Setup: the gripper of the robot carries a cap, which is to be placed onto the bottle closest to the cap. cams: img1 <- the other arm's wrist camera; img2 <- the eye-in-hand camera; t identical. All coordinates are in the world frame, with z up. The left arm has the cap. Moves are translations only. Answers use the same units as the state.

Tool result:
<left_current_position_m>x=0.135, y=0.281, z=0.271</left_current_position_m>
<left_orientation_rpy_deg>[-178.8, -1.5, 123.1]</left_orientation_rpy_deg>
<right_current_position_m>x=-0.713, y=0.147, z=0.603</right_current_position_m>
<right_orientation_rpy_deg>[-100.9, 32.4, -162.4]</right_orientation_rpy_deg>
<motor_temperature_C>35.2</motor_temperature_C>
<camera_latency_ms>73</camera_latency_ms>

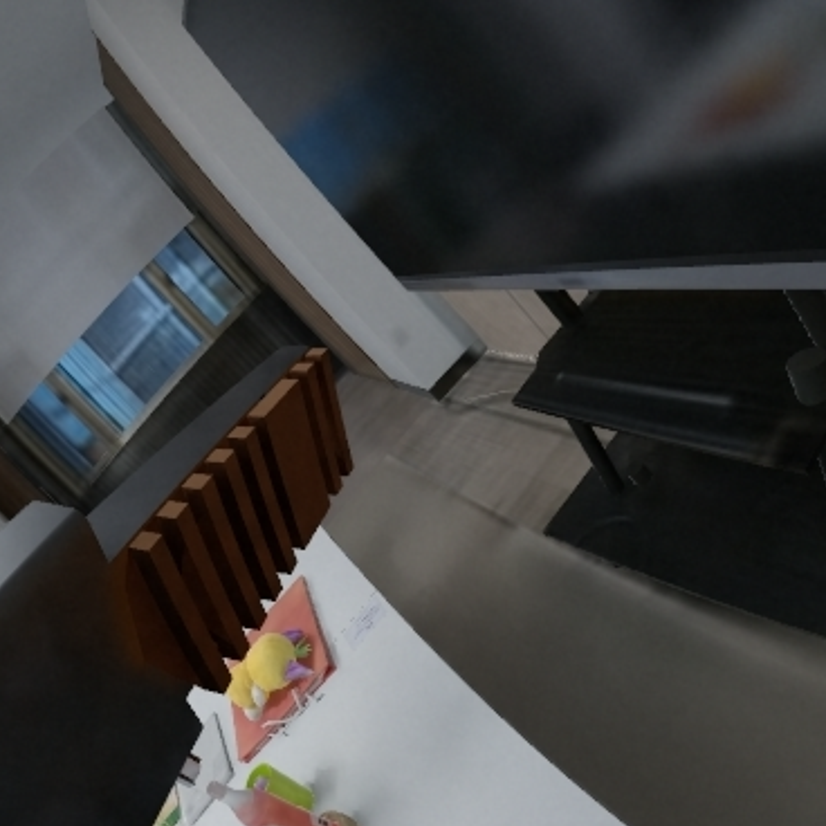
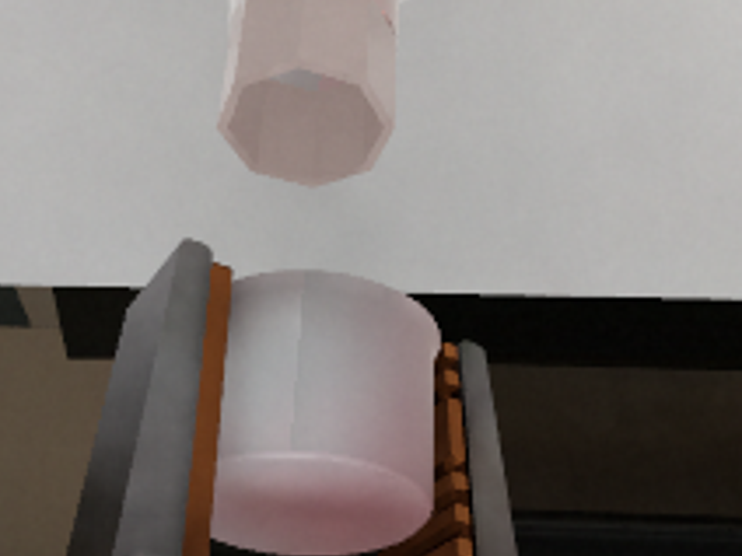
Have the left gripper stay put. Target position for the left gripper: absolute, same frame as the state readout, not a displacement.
x=0.135, y=0.281, z=0.271
